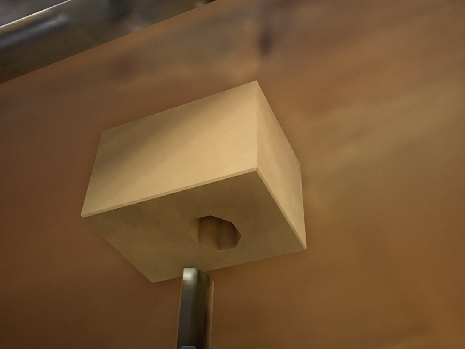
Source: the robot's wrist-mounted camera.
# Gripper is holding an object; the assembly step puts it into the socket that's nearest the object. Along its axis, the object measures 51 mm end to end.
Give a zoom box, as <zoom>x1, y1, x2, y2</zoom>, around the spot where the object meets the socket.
<zoom>80, 129, 300, 349</zoom>
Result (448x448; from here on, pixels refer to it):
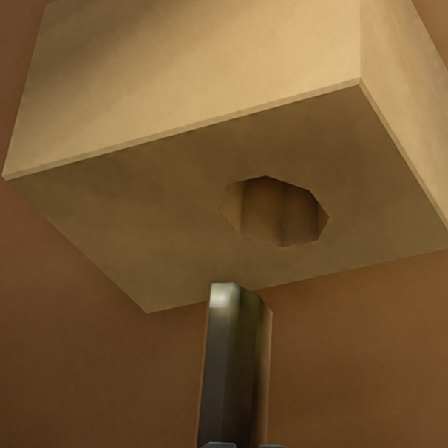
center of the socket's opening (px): x=273, y=213
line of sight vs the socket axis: 55°
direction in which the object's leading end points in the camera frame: [0.02, -0.74, 0.68]
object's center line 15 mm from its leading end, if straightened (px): x=231, y=423
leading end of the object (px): x=240, y=299

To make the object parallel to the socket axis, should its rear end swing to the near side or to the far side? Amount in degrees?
far side, 1°

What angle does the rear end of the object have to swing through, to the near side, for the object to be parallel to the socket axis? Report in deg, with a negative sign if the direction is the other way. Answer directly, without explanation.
-1
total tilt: 1°
